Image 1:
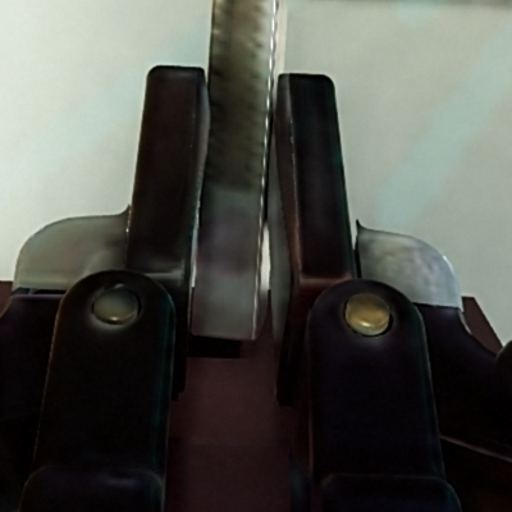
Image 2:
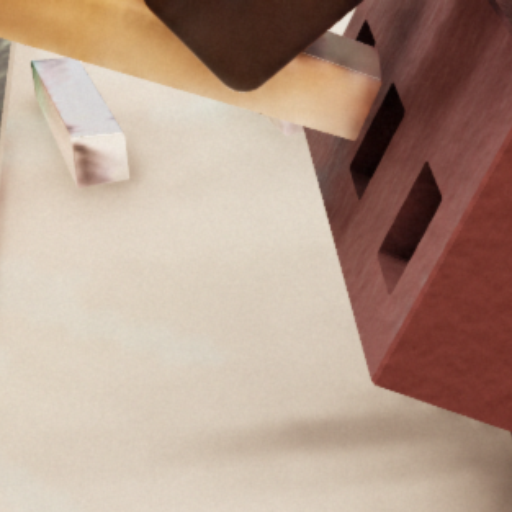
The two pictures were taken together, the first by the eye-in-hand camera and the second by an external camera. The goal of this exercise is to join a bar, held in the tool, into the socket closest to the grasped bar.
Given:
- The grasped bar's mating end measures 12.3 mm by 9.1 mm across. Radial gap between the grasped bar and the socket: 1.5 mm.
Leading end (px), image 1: (229, 327)
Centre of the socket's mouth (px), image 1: (203, 332)
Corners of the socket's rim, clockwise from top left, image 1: (160, 308), (242, 311), (250, 359), (161, 356)
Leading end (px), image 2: (368, 95)
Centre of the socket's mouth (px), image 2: (376, 140)
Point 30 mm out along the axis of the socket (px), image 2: (187, 64)
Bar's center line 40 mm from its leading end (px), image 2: (104, 12)
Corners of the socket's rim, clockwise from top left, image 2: (392, 80), (406, 111), (359, 201), (348, 167)
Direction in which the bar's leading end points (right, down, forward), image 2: [0.93, 0.25, 0.28]
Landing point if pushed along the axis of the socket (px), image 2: (388, 103)
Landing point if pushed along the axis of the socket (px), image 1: (227, 349)
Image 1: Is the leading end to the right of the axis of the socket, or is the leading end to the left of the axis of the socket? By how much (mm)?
Right, 4 mm
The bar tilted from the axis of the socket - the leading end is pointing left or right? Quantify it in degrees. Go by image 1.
0°
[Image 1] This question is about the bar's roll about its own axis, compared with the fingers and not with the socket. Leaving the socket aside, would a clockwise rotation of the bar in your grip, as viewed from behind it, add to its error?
Yes
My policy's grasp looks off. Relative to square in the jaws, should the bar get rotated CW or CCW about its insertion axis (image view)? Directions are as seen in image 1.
CCW
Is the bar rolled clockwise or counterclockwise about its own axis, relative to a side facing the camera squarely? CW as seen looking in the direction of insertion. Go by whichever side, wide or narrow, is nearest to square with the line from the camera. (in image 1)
Clockwise
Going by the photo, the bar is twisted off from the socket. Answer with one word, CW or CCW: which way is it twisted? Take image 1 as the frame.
CW
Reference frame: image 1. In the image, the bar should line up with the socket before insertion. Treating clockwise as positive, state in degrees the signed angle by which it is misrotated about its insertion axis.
+13°
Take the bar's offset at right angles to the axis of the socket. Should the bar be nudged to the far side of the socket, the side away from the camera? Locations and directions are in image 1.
Yes
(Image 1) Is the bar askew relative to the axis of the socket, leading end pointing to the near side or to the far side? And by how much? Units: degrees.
Near side, 5°
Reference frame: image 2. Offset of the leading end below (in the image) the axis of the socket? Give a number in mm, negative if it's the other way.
-6
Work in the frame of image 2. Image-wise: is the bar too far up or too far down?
Too far up
